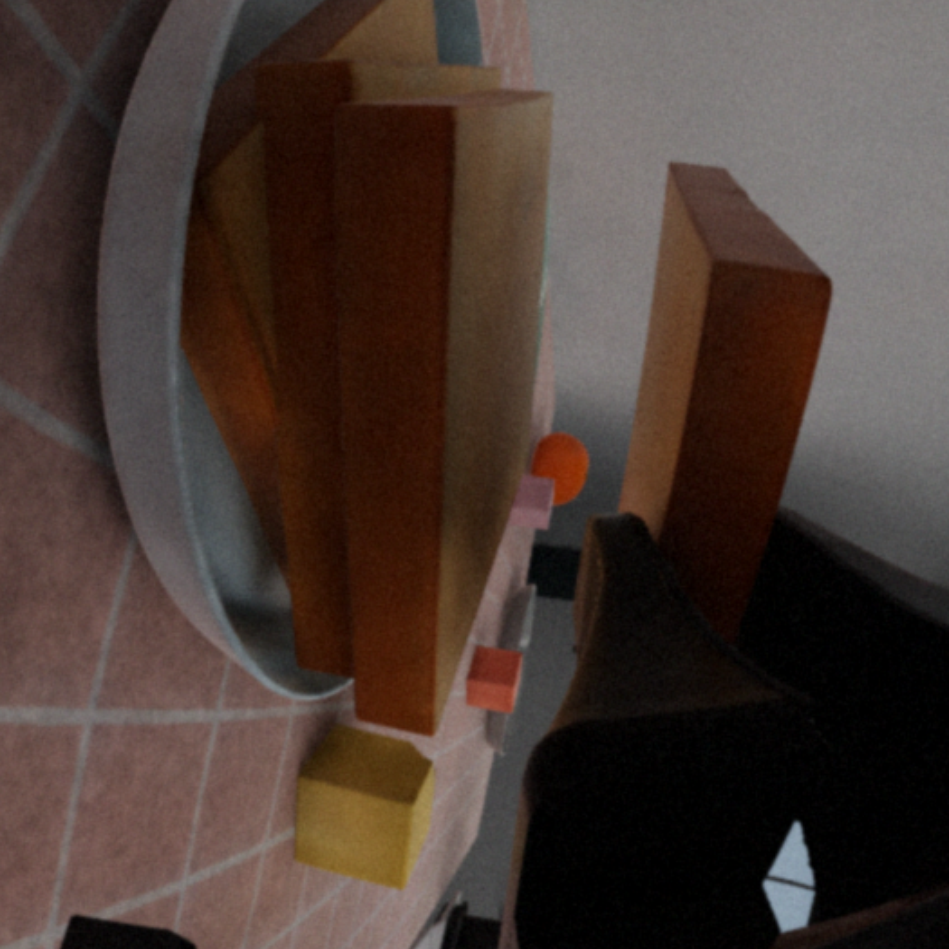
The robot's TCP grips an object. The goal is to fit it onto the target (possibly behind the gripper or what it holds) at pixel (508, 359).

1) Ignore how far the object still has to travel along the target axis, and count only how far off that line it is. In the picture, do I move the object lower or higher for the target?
Move it higher in the picture.

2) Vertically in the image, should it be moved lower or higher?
Higher
